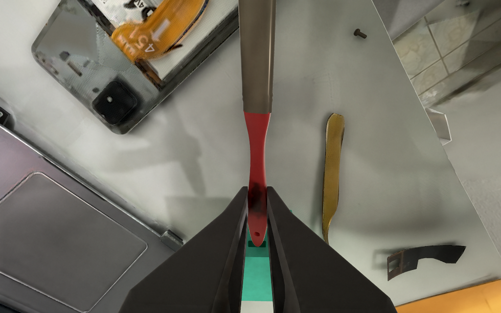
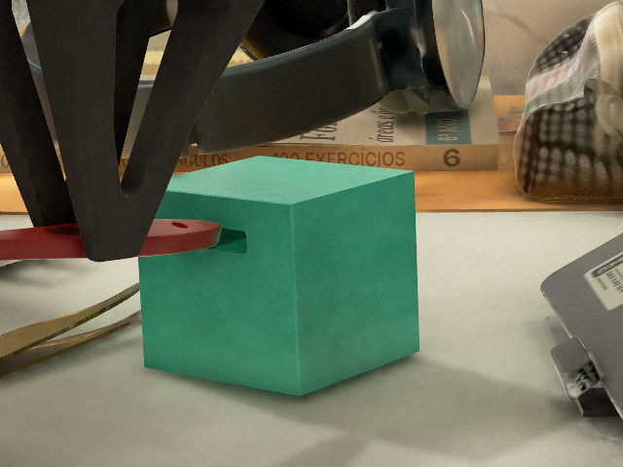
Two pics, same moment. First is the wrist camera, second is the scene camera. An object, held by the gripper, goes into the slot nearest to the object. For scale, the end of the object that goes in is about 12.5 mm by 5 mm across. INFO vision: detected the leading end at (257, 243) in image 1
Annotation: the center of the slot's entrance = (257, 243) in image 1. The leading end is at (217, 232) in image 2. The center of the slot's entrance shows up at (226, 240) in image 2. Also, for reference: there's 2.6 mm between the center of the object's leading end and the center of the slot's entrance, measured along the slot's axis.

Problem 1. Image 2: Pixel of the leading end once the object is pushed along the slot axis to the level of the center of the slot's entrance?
(224, 230)
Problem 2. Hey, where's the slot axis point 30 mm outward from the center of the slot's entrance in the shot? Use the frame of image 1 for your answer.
(257, 210)
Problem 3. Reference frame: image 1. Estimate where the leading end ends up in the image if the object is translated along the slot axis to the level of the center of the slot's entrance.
(257, 246)
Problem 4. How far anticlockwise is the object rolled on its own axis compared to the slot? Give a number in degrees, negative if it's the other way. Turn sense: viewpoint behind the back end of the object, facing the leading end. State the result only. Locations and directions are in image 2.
-14
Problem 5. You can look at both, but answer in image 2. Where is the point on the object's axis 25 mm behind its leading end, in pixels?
(147, 237)
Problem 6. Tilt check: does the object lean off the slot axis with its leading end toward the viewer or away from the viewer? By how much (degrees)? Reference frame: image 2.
3° away
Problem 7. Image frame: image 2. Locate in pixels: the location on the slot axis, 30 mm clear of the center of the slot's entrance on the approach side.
(141, 263)
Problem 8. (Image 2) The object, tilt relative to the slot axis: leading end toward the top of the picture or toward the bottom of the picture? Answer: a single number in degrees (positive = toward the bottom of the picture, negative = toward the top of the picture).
8
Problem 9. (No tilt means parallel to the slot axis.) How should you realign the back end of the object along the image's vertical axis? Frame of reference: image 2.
Tilt it down
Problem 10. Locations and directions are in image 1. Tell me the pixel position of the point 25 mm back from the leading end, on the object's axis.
(257, 220)
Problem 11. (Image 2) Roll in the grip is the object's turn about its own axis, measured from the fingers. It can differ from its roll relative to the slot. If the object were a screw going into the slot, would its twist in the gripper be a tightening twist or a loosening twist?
It would be a tightening twist of 14 degrees.
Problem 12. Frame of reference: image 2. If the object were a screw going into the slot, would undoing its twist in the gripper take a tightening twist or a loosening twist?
It would take a loosening twist of 14 degrees.
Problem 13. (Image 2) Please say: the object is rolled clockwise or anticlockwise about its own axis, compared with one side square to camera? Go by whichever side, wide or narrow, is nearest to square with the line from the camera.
clockwise
